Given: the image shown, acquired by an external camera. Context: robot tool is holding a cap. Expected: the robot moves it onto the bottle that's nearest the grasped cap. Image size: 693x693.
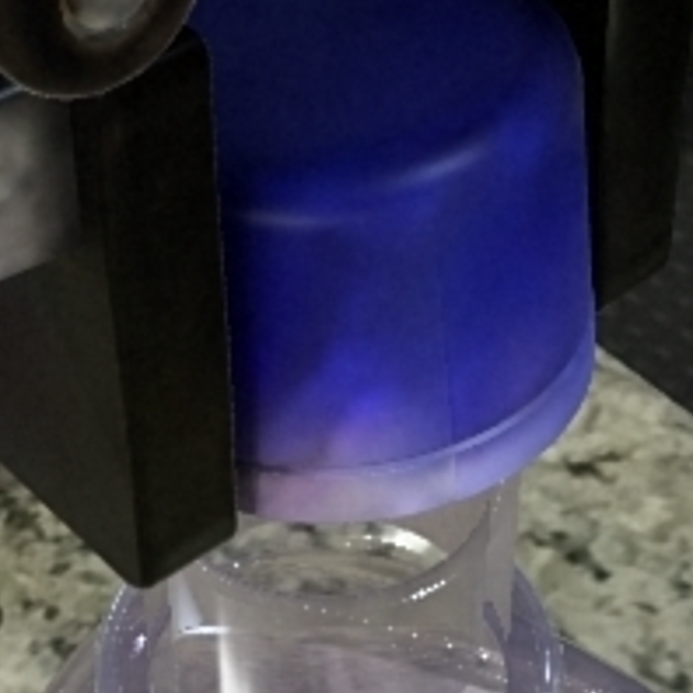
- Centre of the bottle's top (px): (324, 467)
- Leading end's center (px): (349, 360)
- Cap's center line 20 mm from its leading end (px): (320, 96)
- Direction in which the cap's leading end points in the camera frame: [0.15, 0.78, 0.61]
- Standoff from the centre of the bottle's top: 7.3 mm
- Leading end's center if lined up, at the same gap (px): (323, 387)
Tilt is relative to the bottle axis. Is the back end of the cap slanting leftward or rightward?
It slants leftward.
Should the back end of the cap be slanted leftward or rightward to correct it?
It should be slanted rightward.
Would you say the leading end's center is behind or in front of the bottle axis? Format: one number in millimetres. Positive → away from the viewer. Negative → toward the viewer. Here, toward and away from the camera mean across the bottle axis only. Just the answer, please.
2.5
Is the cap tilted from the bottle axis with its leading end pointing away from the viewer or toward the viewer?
Toward
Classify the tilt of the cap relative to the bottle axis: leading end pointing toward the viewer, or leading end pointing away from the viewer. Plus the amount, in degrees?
Toward, 4°
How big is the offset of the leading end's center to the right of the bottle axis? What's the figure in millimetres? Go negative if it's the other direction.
1.7
